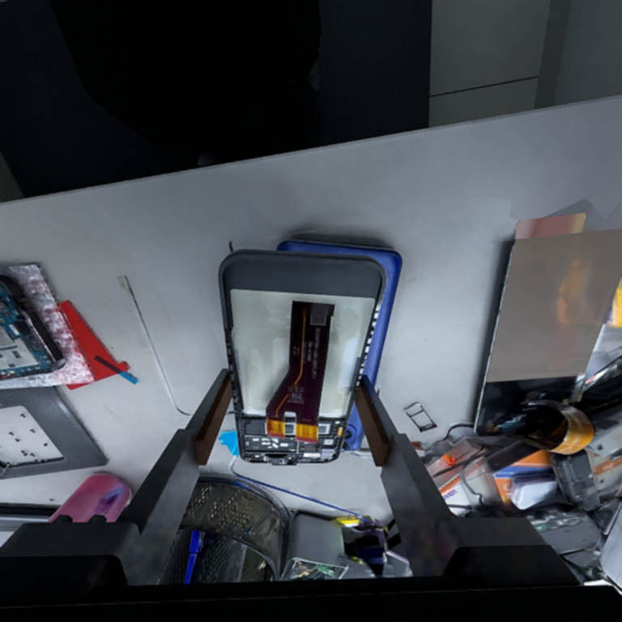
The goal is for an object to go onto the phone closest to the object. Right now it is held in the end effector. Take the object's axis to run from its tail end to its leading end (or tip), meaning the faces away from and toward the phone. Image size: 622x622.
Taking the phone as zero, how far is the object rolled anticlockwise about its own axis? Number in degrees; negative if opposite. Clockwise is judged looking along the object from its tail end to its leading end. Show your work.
Across its leading end, its midline runs from (233, 379) to (355, 384)
Matched to the phone, that would run from (233, 379) to (355, 384)
So it's rolled about 0°
Answer: 0

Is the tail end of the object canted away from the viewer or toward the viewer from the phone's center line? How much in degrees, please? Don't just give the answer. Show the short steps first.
If it were straight, the object would be seen about 38° from end-on
It's seen about 48° from end-on
Its tail end leans 48 - 38 = 10° away from the viewer, so its leading end points toward the viewer
Answer: 10 deg away

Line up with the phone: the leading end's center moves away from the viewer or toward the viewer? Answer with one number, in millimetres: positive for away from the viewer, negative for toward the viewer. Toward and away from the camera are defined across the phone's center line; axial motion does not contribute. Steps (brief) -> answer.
Leading end at (295, 382), phone at (325, 366)
Gap along the axis ≈ 18.2 mm
Pushed straight on, it lands at (297, 365)
Its miss has a component of 1.0 px toward the viewer
Scale that way ≈ 1.24 px/mm
Offset = 1.0 / 1.24 = 0.8 mm
Answer: 0.8

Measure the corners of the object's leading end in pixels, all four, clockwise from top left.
(217, 243), (388, 257), (336, 455), (241, 453)

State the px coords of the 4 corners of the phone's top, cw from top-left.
(276, 240), (405, 252), (360, 454), (269, 447)

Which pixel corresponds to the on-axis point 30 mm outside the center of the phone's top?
(328, 397)

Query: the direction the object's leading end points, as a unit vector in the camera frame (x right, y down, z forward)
[-0.03, -0.51, 0.86]

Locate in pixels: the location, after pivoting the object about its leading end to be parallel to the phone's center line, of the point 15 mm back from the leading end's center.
(293, 399)
